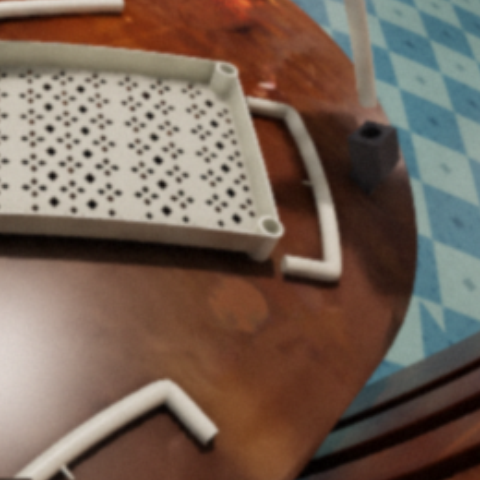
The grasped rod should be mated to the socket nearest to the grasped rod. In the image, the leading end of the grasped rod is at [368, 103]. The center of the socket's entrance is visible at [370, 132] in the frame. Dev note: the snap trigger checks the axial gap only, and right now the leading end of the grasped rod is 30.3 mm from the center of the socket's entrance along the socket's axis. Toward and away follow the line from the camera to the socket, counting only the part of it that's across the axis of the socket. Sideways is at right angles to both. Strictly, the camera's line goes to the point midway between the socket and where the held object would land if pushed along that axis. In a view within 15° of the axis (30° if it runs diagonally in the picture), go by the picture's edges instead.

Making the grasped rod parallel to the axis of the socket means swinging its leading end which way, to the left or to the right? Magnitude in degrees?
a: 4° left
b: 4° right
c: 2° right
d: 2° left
b

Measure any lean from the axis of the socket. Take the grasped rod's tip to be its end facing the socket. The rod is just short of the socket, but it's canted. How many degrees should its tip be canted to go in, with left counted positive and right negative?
-4°

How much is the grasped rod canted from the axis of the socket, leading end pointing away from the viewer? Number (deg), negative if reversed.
4

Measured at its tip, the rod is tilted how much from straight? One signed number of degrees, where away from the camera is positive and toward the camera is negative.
+4°

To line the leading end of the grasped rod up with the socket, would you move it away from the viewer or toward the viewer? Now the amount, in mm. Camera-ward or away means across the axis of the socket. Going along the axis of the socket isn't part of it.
Can't tell exactly from this view: probably between 3 mm toward and 11 mm away. A closer look or another angle would help.

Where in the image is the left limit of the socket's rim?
[360, 133]

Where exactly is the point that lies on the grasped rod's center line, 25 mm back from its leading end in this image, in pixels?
[365, 77]

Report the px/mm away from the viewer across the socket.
0.6

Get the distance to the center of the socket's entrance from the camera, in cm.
64.8 cm

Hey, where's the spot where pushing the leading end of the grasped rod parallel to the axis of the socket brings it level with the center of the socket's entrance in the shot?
[373, 134]
